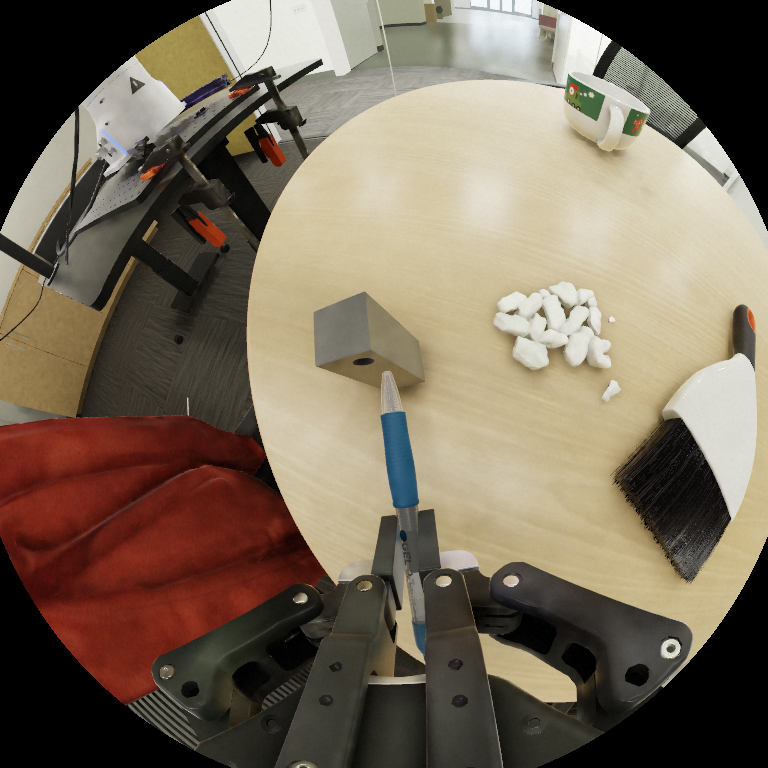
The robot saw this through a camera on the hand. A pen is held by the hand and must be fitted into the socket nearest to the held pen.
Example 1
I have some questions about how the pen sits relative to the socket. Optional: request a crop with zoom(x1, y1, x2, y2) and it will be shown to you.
zoom(330, 330, 450, 450)
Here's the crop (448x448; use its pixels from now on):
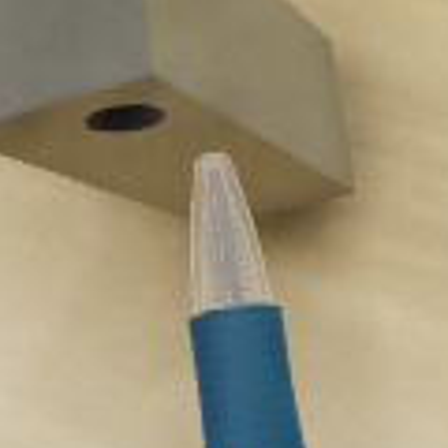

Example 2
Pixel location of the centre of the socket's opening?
[125, 119]

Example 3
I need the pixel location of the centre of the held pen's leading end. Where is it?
[211, 156]

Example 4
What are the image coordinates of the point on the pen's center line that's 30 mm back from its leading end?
[252, 413]

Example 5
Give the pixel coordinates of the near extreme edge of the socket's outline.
[122, 105]

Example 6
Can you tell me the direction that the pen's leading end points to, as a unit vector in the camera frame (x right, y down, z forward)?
[-0.15, -0.96, 0.23]

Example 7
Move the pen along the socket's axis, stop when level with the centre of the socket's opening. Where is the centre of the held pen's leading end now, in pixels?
[206, 118]

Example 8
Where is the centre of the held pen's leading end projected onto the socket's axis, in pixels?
[129, 158]

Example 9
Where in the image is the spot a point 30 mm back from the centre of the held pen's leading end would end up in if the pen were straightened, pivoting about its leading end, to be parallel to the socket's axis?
[244, 414]

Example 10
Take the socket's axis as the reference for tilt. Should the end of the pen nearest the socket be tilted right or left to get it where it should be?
right

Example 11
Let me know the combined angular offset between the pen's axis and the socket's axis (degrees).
2°
